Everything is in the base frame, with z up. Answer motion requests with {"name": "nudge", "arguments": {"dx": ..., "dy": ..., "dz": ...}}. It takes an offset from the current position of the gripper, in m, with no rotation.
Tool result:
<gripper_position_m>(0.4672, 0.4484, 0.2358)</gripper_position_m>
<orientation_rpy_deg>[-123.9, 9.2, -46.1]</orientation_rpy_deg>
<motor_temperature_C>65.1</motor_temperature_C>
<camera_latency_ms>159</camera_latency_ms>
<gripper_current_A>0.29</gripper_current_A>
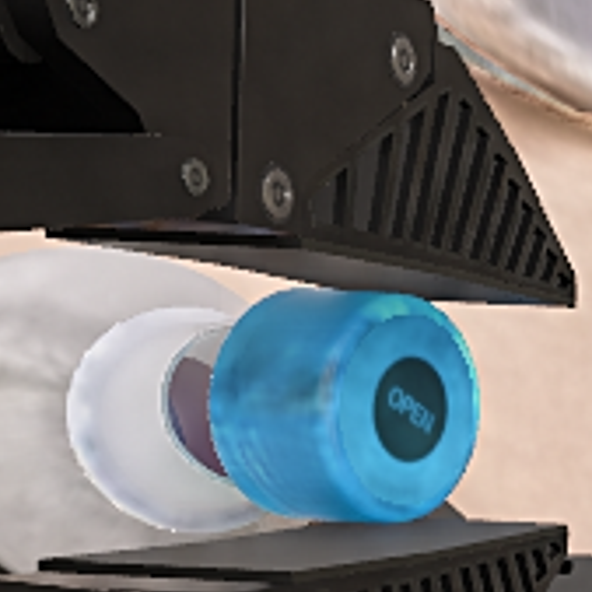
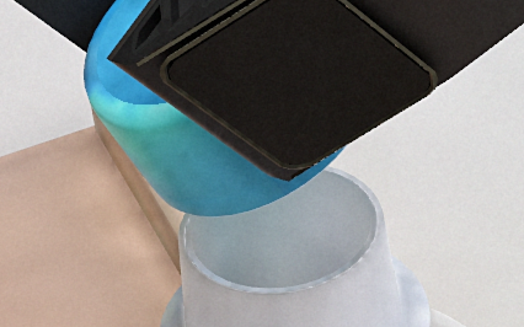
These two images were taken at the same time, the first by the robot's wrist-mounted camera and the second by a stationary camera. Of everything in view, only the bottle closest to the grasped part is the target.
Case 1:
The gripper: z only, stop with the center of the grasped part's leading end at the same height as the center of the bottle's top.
{"name": "nudge", "arguments": {"dx": 0.0000, "dy": 0.0000, "dz": -0.0159}}

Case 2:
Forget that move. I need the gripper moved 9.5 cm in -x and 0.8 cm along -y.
{"name": "nudge", "arguments": {"dx": -0.0950, "dy": -0.0080, "dz": 0.0000}}
